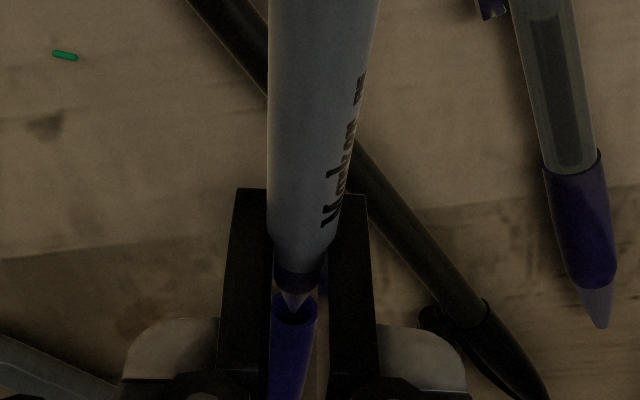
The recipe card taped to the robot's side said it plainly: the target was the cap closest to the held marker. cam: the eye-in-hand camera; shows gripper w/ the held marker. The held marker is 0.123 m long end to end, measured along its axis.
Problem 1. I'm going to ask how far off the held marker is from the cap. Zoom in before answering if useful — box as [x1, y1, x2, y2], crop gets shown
[160, 130, 430, 400]
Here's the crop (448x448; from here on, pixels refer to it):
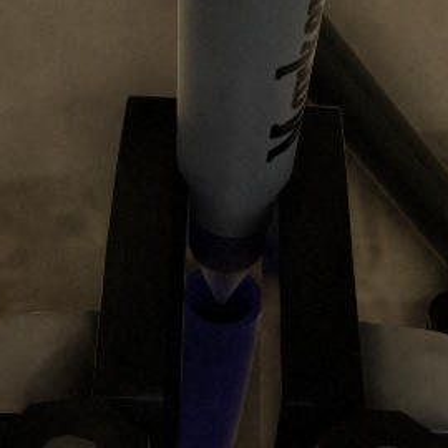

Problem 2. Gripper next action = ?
Tilt the held marker's back end 17 degrees away from the viewer, pivoting on its leading end. Shift the held marker 9.7 mm away from the viewer. Then push it straight in.
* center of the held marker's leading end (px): (220, 301)
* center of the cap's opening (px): (220, 297)
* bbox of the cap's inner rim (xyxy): [187, 271, 253, 324]
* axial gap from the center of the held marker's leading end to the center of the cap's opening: 11.6 mm
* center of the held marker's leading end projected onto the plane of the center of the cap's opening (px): (214, 354)
